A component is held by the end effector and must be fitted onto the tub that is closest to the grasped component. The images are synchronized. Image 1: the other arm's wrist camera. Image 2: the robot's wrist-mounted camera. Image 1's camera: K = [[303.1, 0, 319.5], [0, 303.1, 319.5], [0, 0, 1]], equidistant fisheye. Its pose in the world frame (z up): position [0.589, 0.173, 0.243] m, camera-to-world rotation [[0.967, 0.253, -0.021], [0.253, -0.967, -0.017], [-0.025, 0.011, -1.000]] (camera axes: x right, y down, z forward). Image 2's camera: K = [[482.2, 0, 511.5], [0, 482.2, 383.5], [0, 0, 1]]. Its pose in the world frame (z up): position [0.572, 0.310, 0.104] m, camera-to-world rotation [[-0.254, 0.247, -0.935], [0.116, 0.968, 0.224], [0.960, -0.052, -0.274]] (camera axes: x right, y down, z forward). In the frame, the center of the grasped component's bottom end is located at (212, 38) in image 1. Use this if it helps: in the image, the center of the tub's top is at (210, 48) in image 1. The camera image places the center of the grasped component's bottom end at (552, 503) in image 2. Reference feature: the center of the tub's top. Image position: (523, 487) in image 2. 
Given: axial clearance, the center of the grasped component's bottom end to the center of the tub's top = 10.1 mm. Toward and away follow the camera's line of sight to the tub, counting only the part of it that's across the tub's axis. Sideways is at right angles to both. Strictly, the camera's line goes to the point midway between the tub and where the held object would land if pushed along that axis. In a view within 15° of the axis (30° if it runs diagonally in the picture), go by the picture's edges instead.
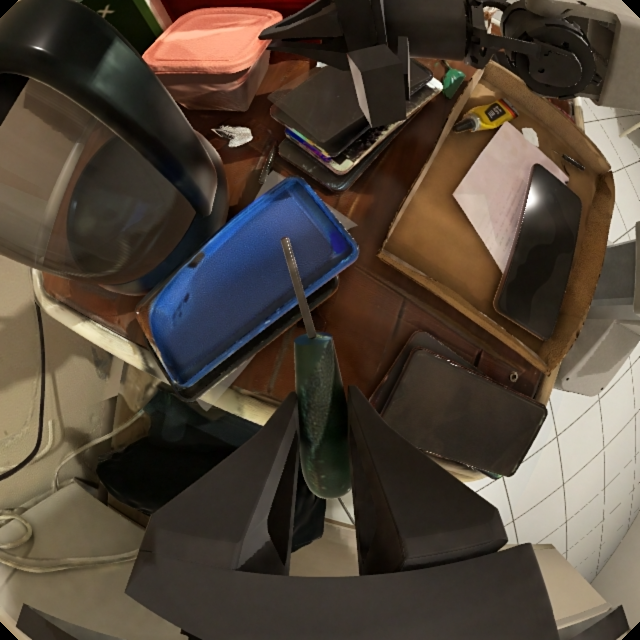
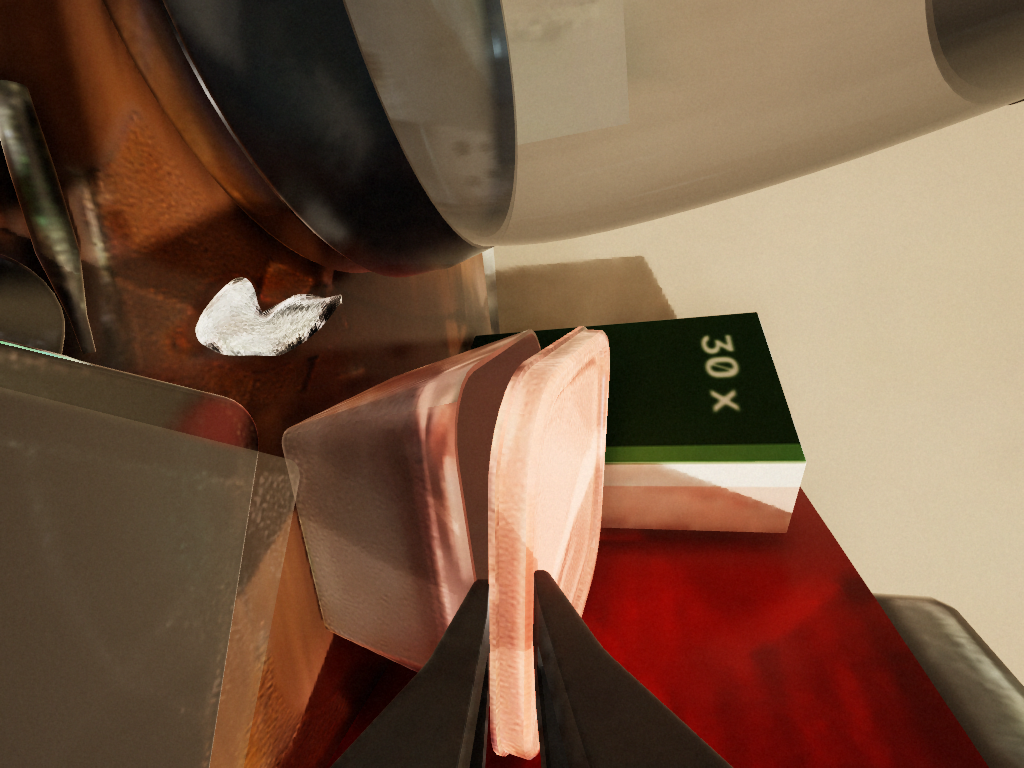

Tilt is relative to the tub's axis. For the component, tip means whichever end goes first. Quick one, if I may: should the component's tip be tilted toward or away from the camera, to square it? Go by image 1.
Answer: Away

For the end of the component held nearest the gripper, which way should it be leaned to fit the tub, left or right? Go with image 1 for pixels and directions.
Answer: left

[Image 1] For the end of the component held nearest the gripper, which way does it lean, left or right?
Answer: right

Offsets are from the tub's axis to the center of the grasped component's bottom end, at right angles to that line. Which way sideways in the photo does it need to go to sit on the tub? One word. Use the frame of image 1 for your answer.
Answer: left
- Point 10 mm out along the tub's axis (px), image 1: (206, 41)
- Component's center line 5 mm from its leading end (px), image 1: (211, 34)
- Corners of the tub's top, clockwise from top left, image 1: (188, 23), (280, 19), (240, 85), (142, 88)
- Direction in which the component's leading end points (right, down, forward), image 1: [-0.08, 0.09, 0.99]
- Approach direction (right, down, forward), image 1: [0.02, -0.01, 1.00]
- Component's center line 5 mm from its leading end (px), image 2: (567, 506)
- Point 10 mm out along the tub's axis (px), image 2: (553, 488)
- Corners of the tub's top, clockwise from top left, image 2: (443, 382), (539, 321), (561, 537), (499, 751)
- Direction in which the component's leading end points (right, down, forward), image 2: [-0.94, -0.09, 0.32]
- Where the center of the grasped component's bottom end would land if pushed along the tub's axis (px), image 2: (521, 503)
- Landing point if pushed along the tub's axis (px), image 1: (215, 46)
